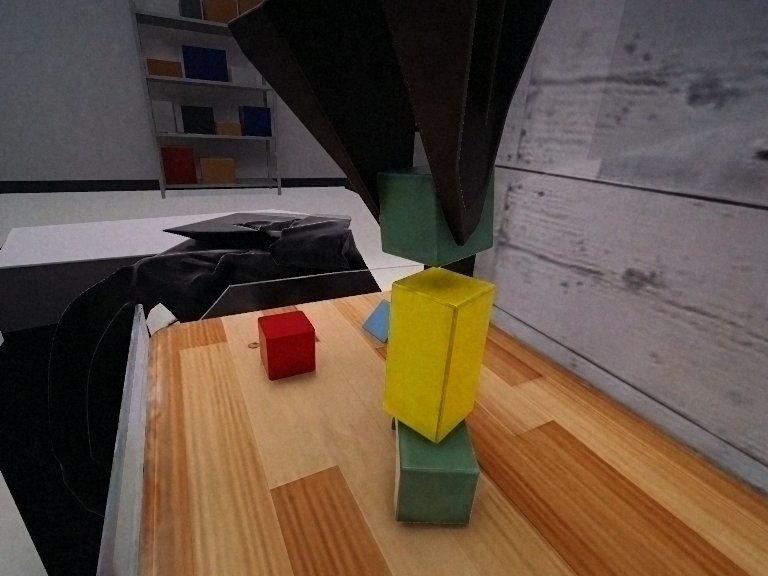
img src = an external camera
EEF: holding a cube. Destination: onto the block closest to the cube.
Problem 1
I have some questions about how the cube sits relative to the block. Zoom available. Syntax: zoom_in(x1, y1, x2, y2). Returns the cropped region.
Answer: zoom_in(330, 180, 530, 380)
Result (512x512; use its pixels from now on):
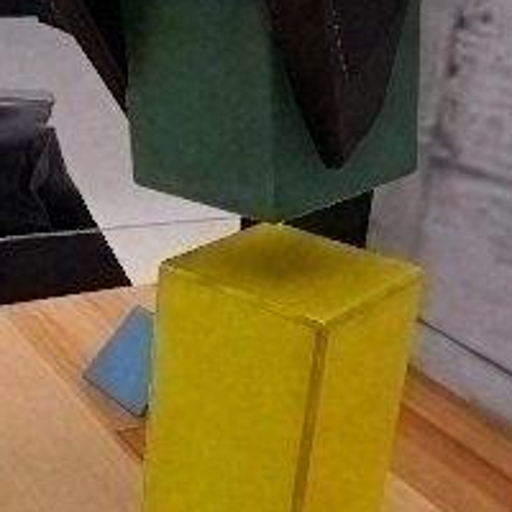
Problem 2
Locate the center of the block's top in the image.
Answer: (293, 263)
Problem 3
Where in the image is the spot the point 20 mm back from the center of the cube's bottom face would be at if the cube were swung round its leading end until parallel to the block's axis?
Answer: (288, 39)
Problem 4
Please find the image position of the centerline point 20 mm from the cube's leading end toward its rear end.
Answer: (268, 39)
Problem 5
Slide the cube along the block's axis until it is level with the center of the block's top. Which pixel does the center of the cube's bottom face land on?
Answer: (264, 257)
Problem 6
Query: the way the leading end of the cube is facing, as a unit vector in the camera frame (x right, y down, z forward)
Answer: [0.08, 0.93, 0.37]
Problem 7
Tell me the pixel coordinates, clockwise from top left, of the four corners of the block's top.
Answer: (155, 259), (267, 217), (427, 266), (325, 323)
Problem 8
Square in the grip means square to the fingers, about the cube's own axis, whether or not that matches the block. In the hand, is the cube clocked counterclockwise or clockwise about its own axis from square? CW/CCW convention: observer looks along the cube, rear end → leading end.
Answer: Clockwise
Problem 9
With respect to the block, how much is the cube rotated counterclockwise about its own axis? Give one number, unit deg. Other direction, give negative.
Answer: -10
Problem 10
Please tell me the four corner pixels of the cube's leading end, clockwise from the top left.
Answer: (130, 186), (270, 144), (420, 175), (274, 229)
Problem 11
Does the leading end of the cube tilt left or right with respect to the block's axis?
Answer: Right
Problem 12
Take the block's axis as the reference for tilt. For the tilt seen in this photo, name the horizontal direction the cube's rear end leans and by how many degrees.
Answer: Left, 8°
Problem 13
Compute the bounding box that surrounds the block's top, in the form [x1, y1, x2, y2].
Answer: [155, 217, 427, 323]
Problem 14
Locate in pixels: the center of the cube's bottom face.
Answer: (272, 181)
